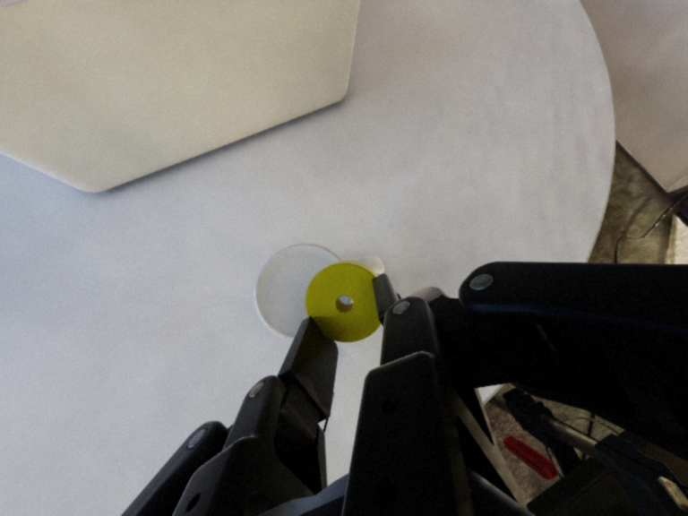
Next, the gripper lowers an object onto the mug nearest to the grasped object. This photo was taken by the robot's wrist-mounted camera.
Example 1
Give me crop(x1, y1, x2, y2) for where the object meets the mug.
crop(170, 190, 470, 490)
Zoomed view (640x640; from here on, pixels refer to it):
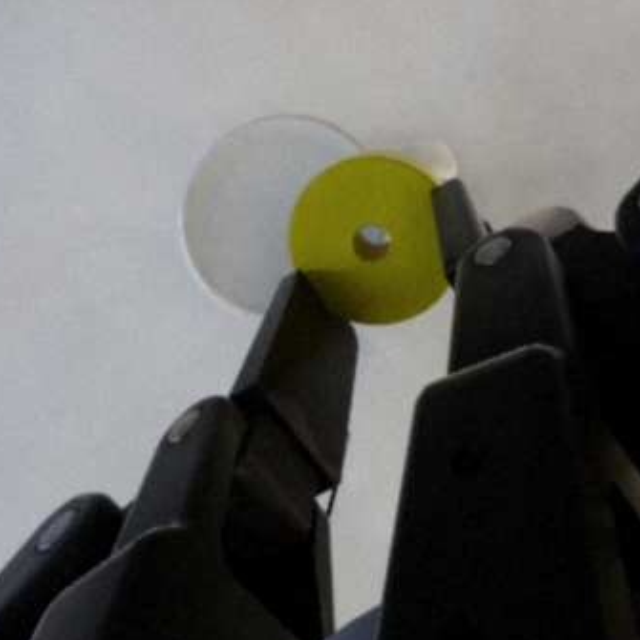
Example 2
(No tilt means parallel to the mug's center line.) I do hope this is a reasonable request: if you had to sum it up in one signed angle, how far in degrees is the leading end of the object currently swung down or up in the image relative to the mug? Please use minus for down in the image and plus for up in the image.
+24°
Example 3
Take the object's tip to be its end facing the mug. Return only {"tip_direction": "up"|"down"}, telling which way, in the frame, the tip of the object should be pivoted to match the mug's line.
{"tip_direction": "down"}
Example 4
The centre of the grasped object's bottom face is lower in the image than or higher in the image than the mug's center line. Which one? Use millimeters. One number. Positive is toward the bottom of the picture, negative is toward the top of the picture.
9
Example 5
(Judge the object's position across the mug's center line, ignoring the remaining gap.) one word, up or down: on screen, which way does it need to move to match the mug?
up
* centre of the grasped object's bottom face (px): [377, 228]
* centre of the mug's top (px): [285, 212]
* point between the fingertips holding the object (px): [395, 267]
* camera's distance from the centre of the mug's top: 15.6 cm
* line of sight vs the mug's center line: 11°
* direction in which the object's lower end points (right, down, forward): [0.12, -0.13, 0.98]
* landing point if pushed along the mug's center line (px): [371, 243]
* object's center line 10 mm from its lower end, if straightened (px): [380, 221]
